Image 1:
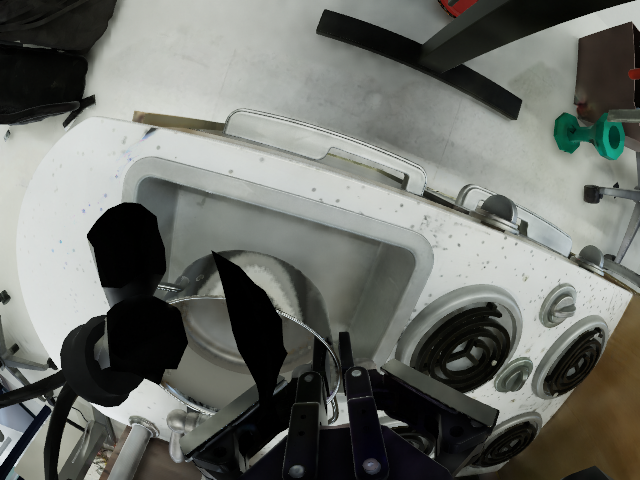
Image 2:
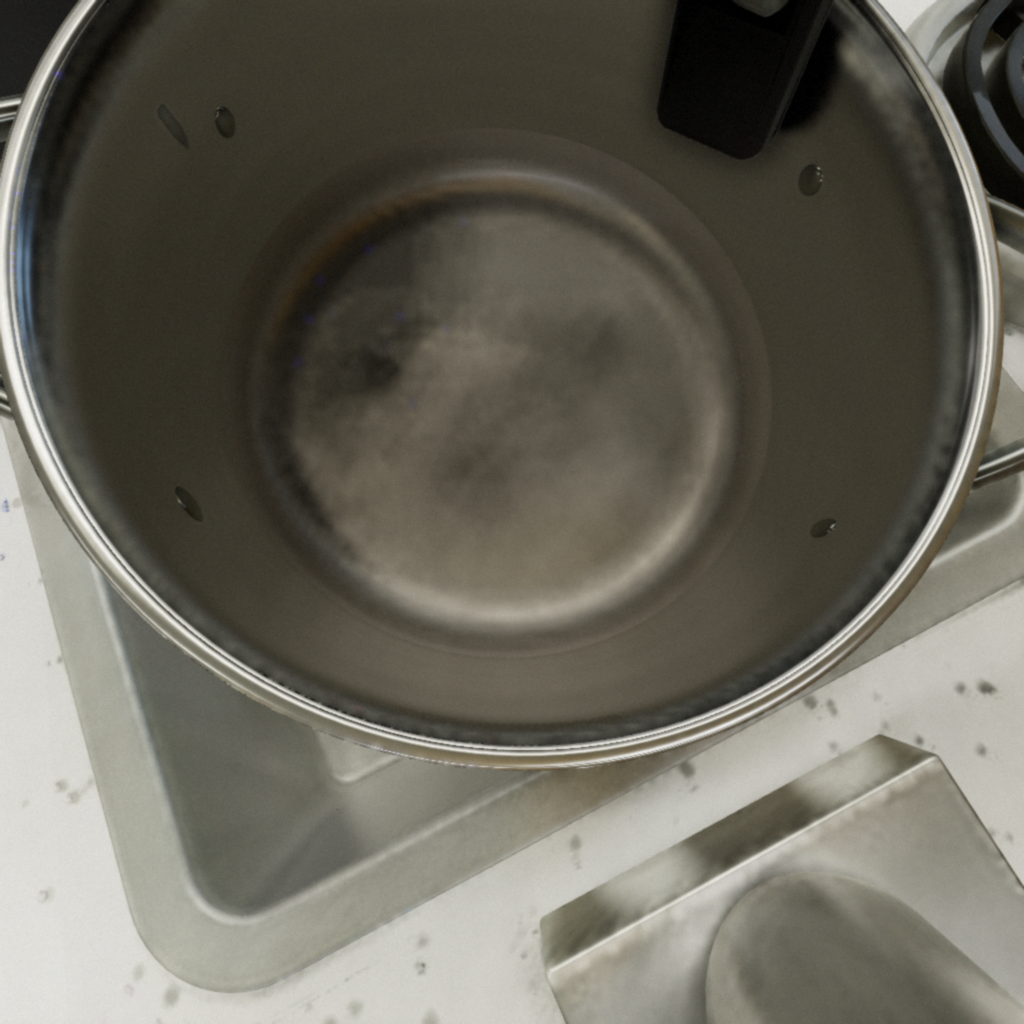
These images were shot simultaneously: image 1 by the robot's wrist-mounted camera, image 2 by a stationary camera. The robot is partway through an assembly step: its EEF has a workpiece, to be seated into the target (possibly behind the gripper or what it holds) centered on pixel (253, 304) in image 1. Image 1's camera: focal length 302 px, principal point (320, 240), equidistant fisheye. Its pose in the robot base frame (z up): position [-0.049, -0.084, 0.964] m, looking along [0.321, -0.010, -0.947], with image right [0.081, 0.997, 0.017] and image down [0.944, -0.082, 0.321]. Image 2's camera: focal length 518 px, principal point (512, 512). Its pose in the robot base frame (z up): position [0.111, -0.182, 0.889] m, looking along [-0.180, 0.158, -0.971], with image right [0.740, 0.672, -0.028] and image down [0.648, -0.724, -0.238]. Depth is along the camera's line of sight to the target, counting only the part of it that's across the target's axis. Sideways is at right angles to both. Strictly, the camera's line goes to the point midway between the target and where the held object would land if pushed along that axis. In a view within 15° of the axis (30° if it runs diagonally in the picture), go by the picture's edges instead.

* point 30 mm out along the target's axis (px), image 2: (505, 371)
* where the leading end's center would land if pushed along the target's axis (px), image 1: (253, 302)
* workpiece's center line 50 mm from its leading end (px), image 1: (238, 363)
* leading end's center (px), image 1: (249, 312)
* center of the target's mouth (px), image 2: (509, 427)
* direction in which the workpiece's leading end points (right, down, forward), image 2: [-0.09, 0.13, 0.99]
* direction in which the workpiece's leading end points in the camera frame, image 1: [-0.02, -0.47, 0.88]
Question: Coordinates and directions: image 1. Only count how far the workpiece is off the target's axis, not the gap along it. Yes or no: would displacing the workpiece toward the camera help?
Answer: No
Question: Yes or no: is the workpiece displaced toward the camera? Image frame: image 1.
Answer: Yes
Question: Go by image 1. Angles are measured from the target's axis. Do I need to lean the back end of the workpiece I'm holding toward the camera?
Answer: Yes.
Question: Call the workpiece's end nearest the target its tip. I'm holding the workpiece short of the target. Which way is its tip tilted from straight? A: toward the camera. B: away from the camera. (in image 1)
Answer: A
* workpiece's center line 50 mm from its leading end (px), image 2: (528, 286)
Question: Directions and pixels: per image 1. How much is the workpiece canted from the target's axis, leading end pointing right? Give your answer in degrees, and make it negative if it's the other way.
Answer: -4
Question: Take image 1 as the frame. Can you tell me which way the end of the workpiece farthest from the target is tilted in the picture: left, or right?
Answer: Right
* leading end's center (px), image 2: (504, 400)
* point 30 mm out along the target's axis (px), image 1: (245, 325)
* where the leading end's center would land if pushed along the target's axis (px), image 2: (506, 423)
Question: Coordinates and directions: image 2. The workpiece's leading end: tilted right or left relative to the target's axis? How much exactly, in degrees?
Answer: left, 6 degrees
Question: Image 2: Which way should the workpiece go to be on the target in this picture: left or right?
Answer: right
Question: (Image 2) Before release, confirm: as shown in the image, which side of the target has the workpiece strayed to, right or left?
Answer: Left
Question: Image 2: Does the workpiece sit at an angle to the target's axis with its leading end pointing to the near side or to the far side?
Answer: far side
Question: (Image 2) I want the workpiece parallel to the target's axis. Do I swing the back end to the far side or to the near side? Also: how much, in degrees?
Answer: far side, 7 degrees
